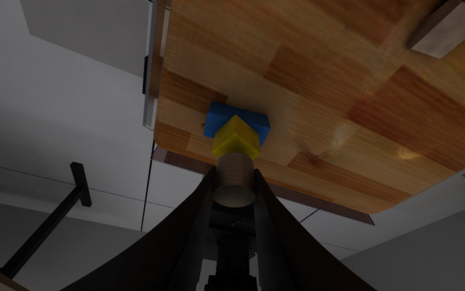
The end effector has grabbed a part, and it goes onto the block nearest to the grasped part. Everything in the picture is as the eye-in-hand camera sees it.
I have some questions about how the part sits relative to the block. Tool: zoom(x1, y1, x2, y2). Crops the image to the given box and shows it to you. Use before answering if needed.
zoom(170, 90, 290, 210)
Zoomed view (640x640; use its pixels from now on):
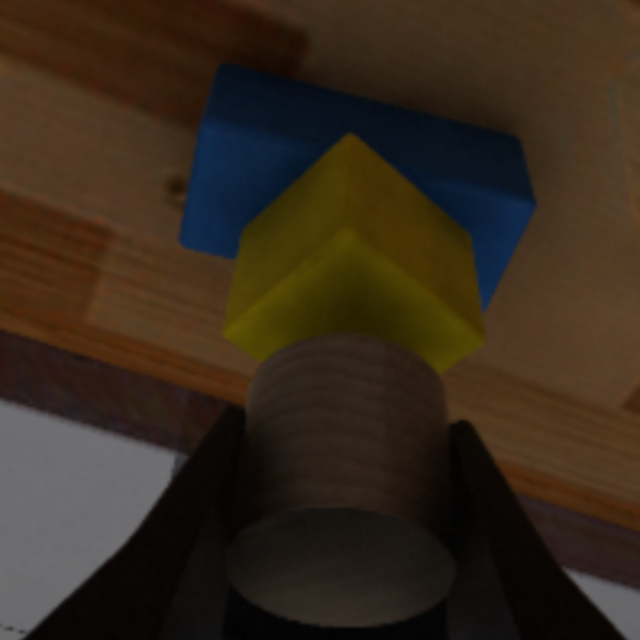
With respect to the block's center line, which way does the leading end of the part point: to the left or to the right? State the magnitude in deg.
Right, 1°
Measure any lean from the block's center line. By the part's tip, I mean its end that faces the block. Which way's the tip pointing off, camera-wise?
Toward the camera.
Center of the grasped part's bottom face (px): (347, 401)
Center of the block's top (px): (353, 340)
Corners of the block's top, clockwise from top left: (217, 337), (346, 228), (490, 344), (359, 433)
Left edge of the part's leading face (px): (248, 397)
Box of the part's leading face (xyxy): [248, 332, 447, 461]
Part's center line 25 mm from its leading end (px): (340, 546)
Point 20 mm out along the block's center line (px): (351, 431)
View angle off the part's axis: 50°
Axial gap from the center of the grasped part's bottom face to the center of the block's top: 14.0 mm
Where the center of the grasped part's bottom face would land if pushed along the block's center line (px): (349, 340)
